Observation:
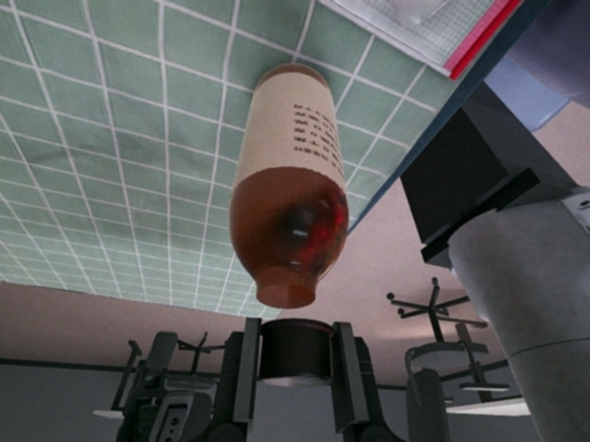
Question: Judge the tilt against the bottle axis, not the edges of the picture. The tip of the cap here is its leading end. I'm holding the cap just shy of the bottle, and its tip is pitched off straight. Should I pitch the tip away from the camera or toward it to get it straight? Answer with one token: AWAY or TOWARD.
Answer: AWAY

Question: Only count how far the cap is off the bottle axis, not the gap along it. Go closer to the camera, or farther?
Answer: Closer.

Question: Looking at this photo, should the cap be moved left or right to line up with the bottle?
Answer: It should be moved left.

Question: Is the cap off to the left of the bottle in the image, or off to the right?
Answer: It's off to the right.
